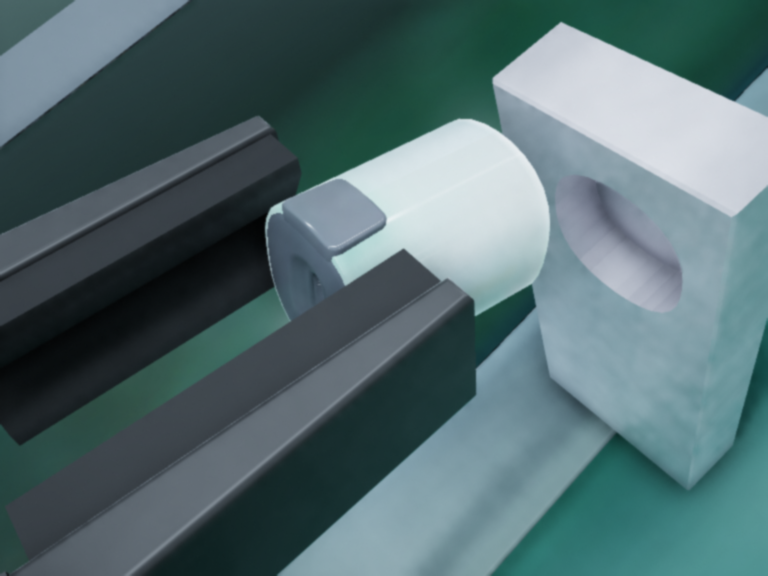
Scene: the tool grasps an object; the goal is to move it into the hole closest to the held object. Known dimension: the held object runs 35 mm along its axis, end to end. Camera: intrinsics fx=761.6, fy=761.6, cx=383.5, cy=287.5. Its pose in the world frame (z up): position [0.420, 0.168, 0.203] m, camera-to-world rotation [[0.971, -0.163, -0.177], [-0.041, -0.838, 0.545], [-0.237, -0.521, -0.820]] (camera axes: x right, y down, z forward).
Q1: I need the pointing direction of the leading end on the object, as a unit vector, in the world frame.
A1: [0.77, 0.56, -0.31]
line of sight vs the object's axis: 55°
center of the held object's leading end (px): [487, 206]
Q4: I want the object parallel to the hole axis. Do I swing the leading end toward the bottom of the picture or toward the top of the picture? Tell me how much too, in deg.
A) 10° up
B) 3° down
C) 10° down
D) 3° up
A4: A
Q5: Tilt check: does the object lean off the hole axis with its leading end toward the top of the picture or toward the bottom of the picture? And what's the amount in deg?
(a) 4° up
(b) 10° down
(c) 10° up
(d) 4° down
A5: b
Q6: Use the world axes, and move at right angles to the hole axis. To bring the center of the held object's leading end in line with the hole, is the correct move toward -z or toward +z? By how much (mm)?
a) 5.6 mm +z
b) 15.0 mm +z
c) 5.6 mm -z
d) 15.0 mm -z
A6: d
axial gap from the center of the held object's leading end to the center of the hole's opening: 15.0 mm
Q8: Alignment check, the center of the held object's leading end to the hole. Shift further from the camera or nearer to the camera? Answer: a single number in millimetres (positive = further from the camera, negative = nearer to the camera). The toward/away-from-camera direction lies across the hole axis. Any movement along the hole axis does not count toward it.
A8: 6.6
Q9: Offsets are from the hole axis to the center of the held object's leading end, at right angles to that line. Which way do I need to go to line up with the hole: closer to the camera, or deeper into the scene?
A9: Deeper into the scene.
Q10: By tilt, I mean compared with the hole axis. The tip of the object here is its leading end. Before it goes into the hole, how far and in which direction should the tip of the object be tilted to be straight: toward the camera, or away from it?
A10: 16° toward the camera
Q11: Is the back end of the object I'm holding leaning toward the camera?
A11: Yes.
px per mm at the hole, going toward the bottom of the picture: 5.8
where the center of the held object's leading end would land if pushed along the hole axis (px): [551, 151]
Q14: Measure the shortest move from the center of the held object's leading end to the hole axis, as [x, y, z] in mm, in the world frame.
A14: [8.5, -11.1, -15.0]
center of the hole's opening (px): [615, 245]
